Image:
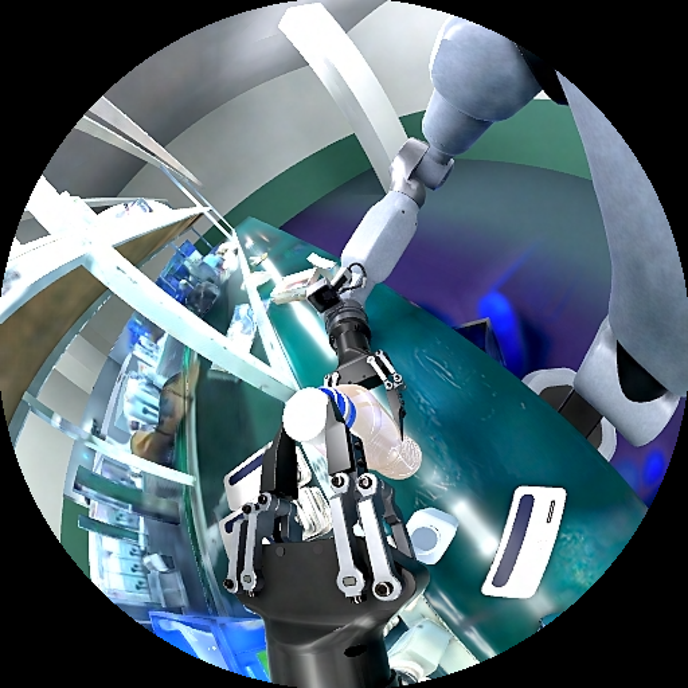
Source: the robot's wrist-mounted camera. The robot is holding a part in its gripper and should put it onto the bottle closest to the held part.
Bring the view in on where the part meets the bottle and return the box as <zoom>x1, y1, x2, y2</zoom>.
<zoom>260, 370, 400, 510</zoom>
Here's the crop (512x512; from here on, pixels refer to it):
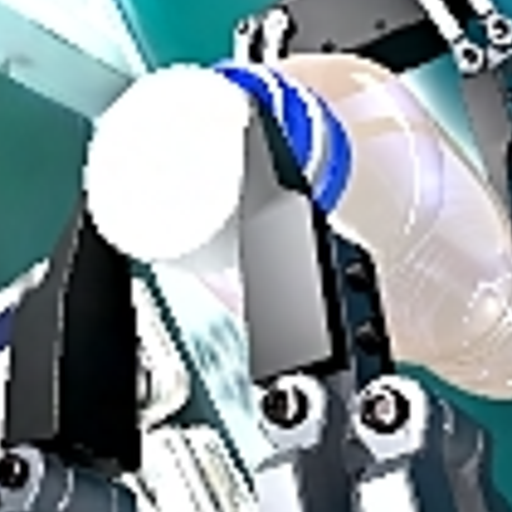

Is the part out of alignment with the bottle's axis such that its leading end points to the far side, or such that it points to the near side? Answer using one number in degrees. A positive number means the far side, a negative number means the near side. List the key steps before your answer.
If it were straight, the part would be seen about 40° from end-on
It's seen about 37° from end-on
Its back end leans 40 - 37 = 3° to the near side, so its leading end points to the far side
So: +3

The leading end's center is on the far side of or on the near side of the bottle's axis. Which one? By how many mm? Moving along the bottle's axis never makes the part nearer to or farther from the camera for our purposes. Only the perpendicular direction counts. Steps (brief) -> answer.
Leading end at x=208, y=181, bottle at x=217, y=127
Gap along the axis ≈ 2.0 mm
Pushed straight on, it lands at x=214, y=184
Its miss has a component of 28.9 px to the near side
Scale that way ≈ 3.94 px/mm
Offset = 28.9 / 3.94 = 7.3 mm
So: 7.3 mm to the near side

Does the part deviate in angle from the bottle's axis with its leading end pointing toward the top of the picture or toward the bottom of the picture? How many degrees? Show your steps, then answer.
Leading end at x=208, y=181
10 mm back along its center line: x=178, y=166
If it were straight, that would be at x=178, y=163
The difference has a component of 2.6 px toward the bottom of the picture
At about 5.45 px/mm, that's 2.6 / 5.45 = 0.5 mm
Its back end leans asin(0.5 / 10) = 3° that way, so its leading end points toward the top of the picture
So: 3 degrees up
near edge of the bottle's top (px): x=270, y=159
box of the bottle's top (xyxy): [156, 60, 284, 198]
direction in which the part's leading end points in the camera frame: [0.45, 0.51, 0.73]
